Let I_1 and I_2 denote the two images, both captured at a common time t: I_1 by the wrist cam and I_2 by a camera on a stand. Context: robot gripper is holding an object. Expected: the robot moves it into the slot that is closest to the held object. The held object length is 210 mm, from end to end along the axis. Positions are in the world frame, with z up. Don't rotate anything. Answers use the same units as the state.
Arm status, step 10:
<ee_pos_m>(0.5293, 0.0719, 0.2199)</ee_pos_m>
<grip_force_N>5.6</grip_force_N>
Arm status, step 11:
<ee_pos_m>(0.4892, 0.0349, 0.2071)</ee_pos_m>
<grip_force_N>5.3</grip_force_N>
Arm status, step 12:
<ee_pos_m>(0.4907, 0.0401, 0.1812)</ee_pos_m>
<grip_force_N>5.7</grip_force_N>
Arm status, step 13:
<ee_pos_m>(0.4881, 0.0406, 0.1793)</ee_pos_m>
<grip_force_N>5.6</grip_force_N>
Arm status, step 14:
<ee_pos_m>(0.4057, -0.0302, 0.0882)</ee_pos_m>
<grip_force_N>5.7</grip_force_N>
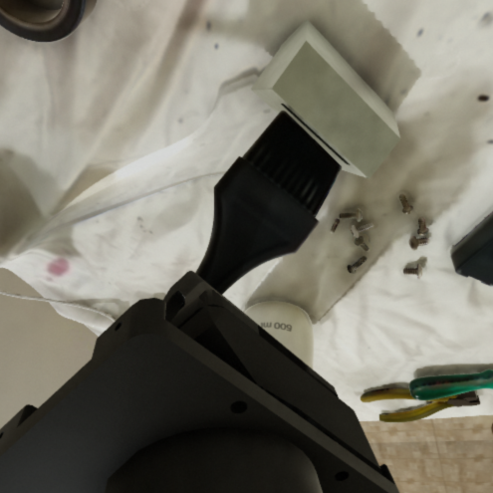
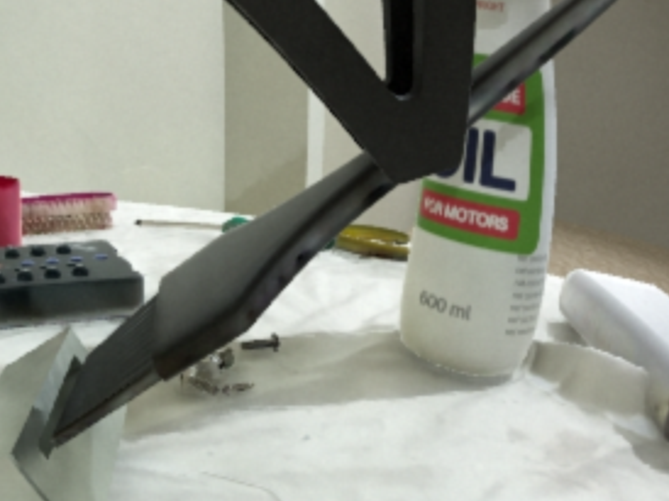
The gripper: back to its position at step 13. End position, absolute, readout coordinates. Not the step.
(0.4881, 0.0406, 0.1793)
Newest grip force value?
5.7 N
